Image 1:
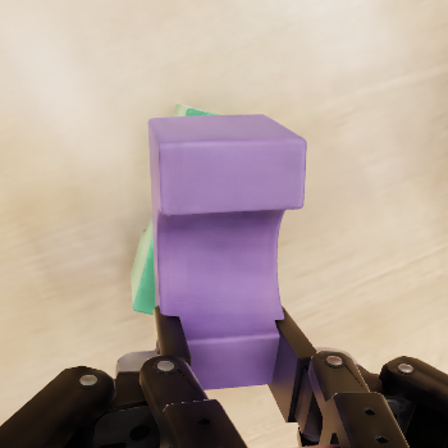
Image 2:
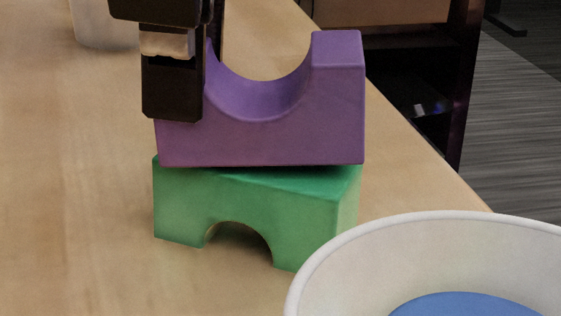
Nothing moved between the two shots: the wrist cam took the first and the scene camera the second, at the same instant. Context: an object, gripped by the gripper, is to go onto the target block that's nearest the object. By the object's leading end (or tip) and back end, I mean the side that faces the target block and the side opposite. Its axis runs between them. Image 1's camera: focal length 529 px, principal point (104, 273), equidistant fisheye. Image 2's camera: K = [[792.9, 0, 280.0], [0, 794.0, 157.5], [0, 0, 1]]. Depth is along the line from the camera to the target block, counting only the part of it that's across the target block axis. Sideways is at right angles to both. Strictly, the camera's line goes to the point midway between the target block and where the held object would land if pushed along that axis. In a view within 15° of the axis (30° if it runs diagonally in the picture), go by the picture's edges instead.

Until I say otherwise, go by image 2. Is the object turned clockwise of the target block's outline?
No.

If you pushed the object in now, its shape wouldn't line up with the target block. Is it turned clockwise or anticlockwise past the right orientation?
It's turned anticlockwise past it.

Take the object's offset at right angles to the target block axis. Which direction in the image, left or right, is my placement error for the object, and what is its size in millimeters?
Right, 1.6 mm

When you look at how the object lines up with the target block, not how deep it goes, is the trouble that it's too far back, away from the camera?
Yes

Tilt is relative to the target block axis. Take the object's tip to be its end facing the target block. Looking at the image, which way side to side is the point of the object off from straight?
Right
